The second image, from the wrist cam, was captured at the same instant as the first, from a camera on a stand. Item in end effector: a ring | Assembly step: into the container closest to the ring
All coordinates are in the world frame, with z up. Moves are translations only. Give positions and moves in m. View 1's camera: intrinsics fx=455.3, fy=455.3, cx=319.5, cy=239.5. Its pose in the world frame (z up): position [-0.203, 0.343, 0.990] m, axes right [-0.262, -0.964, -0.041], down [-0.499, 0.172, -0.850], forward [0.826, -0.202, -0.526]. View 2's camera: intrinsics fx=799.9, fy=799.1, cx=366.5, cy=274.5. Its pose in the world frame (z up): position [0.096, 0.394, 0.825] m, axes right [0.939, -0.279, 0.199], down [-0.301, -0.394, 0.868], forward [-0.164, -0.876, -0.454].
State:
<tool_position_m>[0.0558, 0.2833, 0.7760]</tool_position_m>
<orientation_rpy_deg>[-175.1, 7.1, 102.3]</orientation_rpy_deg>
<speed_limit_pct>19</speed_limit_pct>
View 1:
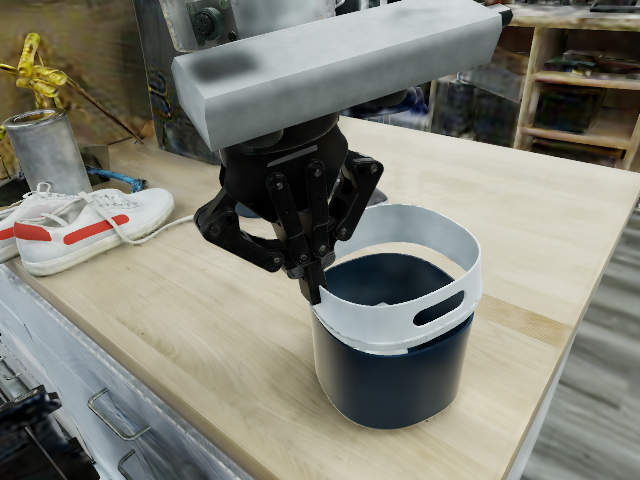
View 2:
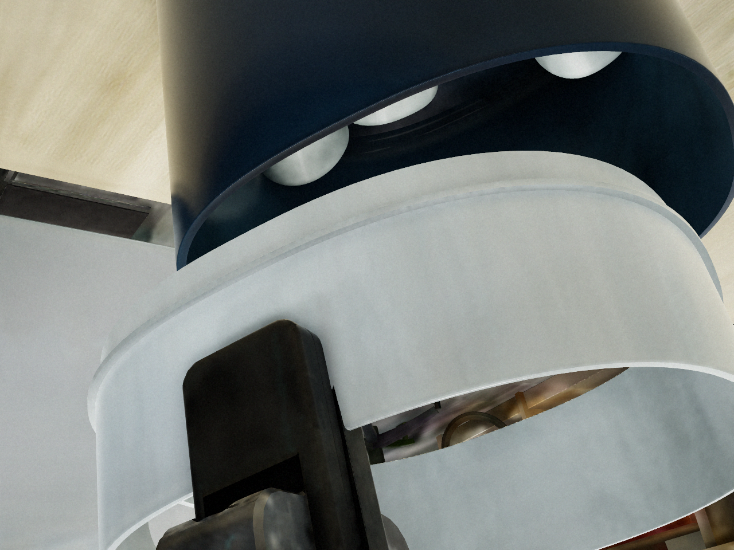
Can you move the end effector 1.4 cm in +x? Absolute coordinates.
[0.0698, 0.2833, 0.7760]
